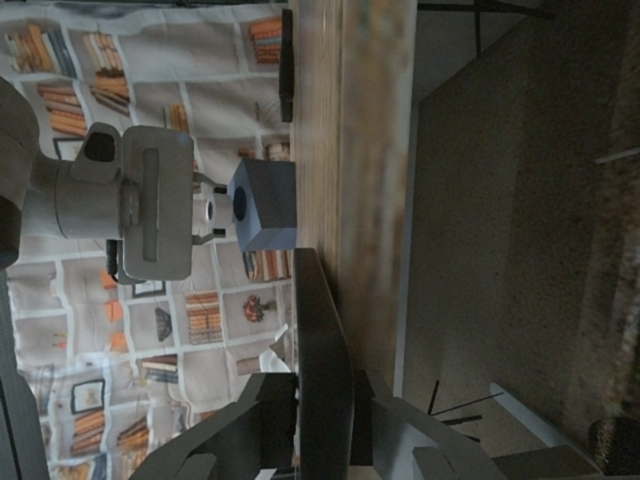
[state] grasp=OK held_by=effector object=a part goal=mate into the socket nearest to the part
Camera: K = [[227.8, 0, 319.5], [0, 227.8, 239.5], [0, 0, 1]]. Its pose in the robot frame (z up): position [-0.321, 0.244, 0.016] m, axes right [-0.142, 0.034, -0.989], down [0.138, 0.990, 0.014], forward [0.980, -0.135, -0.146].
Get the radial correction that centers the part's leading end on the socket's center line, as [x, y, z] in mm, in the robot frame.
[-13.6, -9.0, -6.9]

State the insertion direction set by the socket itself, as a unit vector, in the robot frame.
[0.52, -0.13, -0.85]

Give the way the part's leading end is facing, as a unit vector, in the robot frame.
[0.51, -0.06, -0.86]

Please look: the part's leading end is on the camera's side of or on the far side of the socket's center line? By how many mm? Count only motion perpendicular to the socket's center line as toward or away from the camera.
Unclear from this view: somewhere between 0.0 mm and 17.0 mm to the far side. I'd look again from closer, or from another side.

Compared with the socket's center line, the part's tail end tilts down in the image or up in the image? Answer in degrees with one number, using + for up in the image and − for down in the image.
+3

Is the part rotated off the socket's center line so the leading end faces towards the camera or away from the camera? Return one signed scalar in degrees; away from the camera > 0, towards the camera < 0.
-1

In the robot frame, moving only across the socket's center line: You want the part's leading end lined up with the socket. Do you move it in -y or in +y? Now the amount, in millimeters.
-y, 9.0 mm
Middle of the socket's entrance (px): (239, 204)
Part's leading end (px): (227, 211)
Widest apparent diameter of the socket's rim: 35 px
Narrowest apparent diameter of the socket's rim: 13 px
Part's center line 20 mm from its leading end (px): (213, 210)
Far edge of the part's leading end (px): (222, 211)
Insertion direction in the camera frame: [0.76, -0.06, 0.65]
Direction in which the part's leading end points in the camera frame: [0.77, 0.00, 0.63]
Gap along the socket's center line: 14.7 mm
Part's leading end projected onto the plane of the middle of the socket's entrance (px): (236, 211)
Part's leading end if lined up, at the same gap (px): (229, 203)
